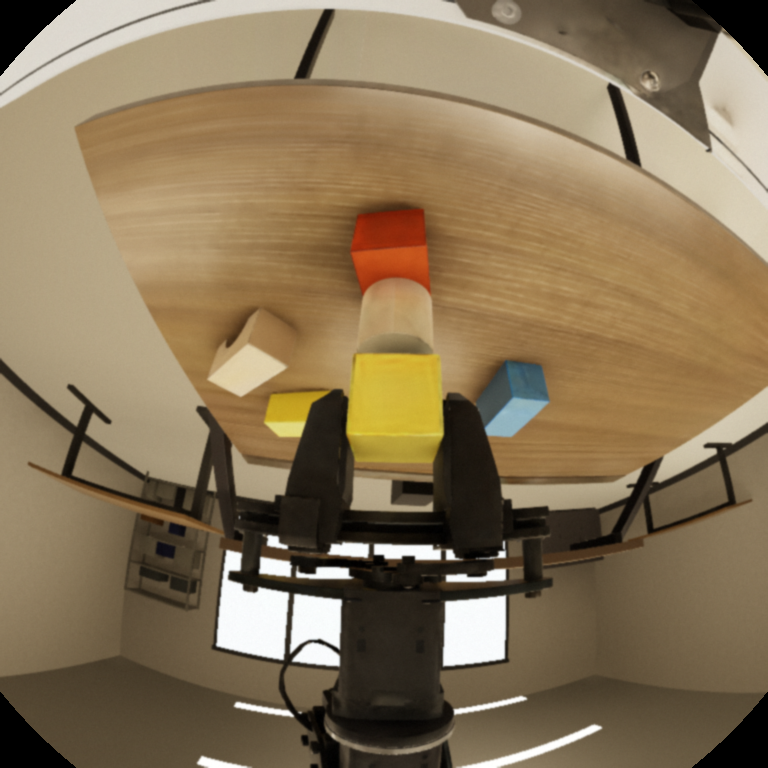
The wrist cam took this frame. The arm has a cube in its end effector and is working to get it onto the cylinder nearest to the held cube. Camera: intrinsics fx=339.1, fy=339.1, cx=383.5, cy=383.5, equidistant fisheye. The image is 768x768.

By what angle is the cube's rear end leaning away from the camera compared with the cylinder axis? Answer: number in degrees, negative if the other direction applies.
+2

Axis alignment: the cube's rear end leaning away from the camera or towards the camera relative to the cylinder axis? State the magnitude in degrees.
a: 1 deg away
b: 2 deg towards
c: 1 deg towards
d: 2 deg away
d

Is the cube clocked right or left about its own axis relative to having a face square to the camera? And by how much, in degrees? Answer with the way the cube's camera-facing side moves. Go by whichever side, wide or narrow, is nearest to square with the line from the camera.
0 deg

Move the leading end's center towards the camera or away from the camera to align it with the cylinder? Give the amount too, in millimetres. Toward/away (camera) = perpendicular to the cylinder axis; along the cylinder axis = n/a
0 mm
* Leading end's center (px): [396, 375]
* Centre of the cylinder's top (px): [395, 358]
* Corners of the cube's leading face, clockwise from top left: [352, 351], [440, 353], [431, 394], [359, 393]
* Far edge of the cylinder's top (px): [394, 379]
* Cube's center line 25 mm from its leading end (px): [395, 439]
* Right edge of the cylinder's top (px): [434, 359]
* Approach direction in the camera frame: [0.05, -0.85, 0.53]
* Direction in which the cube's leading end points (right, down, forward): [0.03, -0.87, 0.49]
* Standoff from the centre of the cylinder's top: 8 mm
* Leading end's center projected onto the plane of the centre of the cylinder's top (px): [396, 358]
